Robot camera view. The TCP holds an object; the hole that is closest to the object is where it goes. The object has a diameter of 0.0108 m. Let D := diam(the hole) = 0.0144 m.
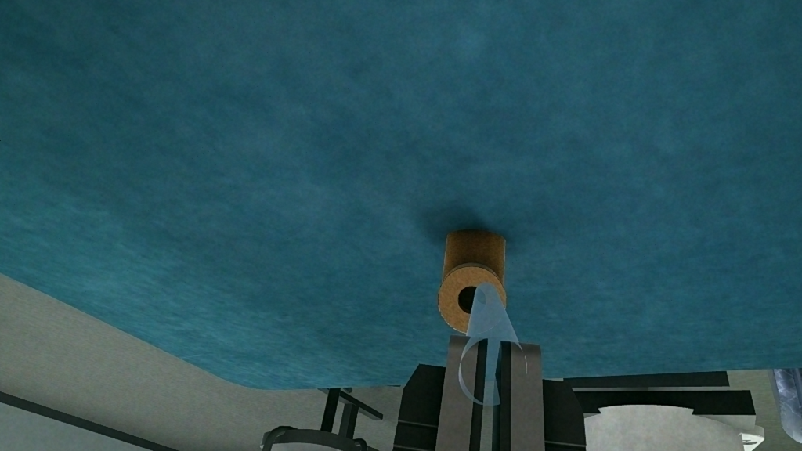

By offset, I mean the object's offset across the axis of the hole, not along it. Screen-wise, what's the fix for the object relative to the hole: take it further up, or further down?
Take it further down on the screen.
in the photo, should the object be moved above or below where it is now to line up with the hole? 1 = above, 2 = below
2
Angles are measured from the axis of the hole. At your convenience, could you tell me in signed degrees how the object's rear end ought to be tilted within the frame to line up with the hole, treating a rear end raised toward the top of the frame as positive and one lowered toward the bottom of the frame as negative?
-3°
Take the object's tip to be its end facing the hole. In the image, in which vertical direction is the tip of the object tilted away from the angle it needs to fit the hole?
Down
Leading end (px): (486, 293)
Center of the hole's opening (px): (471, 300)
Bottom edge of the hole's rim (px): (471, 314)
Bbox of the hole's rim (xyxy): [457, 286, 485, 314]
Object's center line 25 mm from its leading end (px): (486, 297)
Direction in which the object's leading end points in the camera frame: [0.15, 0.06, 0.99]
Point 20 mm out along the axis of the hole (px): (471, 305)
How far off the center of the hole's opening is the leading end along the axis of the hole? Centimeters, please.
Unclear from nearly end-on: roughly 0 to 2.8 cm. A look from the side would help.
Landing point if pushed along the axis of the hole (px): (485, 291)
